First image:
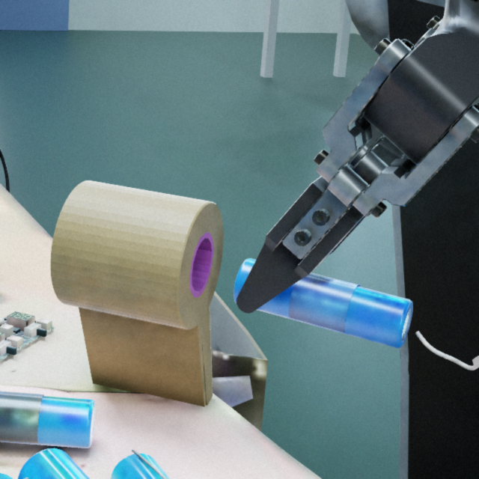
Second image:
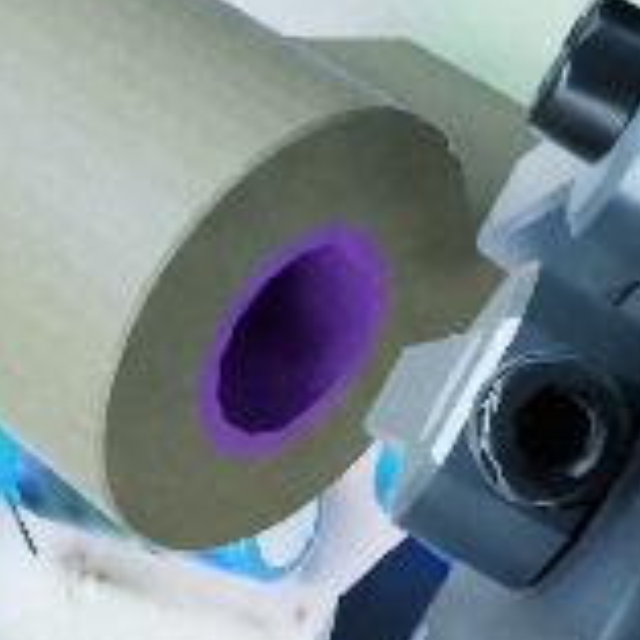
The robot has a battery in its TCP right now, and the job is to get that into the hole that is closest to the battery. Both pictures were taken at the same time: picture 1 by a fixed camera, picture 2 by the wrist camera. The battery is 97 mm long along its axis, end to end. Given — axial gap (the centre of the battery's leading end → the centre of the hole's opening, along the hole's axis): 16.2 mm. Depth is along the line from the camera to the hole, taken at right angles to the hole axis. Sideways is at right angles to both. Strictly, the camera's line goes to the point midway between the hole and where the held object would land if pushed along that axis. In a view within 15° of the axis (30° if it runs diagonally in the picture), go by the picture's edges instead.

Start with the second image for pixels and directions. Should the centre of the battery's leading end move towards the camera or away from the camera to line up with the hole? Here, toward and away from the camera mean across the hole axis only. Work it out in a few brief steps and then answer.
The second image: leading end at (433, 429), hole at (300, 340)
The first image: leading end at (241, 280), hole at (201, 265)
Let g be the gap along the axis, d the offset away from the second image's camera, and s the offset downward in the second image
s ≈ -0.3 mm
In the second image it looks 15.1 mm out along the axis: 0.84 g + 0.54 d = 15.1
In the first image it looks 2.7 mm across the axis (down is positive): 0.99 d + 0.12 s = 2.7
Solving: g = 16.2 mm, d = 2.8 mm
So: Towards
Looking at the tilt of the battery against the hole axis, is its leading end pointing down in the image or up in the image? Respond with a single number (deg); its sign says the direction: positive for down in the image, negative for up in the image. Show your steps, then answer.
Leading end at (433, 429)
10 mm back along its center line: (513, 489)
If it were straight, that would be at (512, 485)
The difference has a component of 2.9 px down in the image
At about 10.91 px/mm, that's 2.9 / 10.91 = 0.3 mm
Its rear end leans asin(0.3 / 10) = 2° that way, so its leading end points up in the image
So: -2
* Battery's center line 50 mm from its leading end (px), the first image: (370, 314)
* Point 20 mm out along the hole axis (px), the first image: (252, 275)
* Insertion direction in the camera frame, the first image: [-0.94, -0.17, 0.28]
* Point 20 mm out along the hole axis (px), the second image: (449, 445)
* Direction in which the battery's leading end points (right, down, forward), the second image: [-0.74, -0.53, 0.42]
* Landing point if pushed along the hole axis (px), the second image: (314, 346)
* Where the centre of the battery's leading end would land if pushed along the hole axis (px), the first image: (201, 273)
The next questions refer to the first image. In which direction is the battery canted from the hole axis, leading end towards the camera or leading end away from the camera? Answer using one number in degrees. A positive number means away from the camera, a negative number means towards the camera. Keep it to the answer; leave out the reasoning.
1
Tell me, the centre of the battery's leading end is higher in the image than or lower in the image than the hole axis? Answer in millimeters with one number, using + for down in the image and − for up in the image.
2.7
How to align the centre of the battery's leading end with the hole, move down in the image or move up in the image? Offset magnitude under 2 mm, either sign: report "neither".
Up
